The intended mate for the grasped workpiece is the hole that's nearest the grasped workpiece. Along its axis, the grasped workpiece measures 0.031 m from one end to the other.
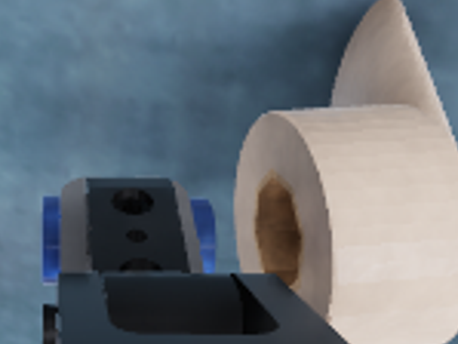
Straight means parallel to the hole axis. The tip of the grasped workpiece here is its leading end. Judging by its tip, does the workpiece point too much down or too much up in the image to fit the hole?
down
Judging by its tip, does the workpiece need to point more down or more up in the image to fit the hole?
up
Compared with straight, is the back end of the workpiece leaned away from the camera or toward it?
Away from the camera
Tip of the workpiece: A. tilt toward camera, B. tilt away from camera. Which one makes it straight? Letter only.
B
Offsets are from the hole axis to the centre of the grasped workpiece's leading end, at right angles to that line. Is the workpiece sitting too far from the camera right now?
Yes
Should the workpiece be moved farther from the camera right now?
No
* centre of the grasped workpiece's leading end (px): (208, 239)
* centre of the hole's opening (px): (276, 234)
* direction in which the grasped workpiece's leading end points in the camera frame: [1.00, 0.00, 0.05]
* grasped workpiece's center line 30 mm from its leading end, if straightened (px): (49, 251)
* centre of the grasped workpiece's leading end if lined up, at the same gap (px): (214, 239)
